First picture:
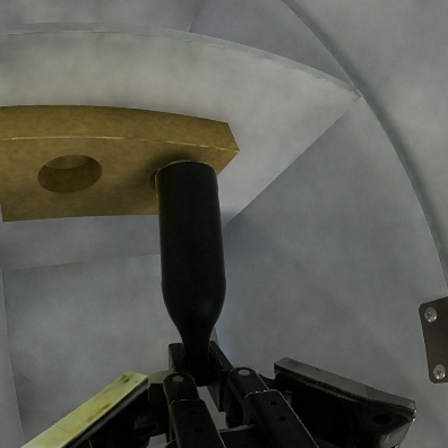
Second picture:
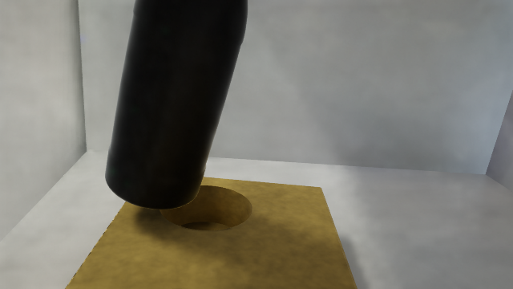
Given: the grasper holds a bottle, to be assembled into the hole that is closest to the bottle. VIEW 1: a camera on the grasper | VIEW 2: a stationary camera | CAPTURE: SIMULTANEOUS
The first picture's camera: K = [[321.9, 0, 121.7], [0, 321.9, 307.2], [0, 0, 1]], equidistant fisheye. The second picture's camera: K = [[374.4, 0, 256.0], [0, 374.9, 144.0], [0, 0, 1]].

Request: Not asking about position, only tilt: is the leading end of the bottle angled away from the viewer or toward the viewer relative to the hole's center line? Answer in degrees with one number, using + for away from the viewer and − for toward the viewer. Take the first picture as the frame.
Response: -8

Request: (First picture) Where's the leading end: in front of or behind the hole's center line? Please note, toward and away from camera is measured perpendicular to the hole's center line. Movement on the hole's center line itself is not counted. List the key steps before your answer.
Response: The first picture: leading end at (185, 172), hole at (177, 177)
The second picture: leading end at (152, 184), hole at (206, 205)
Let g be the gap along the axis, d the offset away from the first picture's camera, and s the offset to the right in the first picture
s ≈ 5.0 mm
In the first picture it looks -1.3 mm out along the axis: 0.86 g + 0.52 d - 0.01 s = -1.3
In the second picture it looks -19.4 mm across the axis (right is positive): 0.88 d - 0.47 s = -19.4
Solving: g = 10.3 mm, d = -19.4 mm
So: In front
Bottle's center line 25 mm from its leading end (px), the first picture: (189, 218)
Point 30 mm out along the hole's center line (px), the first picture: (190, 222)
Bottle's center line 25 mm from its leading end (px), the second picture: (167, 121)
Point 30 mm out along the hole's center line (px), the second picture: (210, 130)
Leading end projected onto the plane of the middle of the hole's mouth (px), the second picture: (152, 209)
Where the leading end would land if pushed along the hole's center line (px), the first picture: (180, 157)

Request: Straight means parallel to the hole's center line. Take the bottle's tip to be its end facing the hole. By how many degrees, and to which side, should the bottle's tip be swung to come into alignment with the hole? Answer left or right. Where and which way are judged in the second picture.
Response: 11 degrees, right

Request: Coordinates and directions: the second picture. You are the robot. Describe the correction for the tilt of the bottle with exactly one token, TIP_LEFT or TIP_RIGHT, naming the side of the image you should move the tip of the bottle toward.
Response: TIP_RIGHT
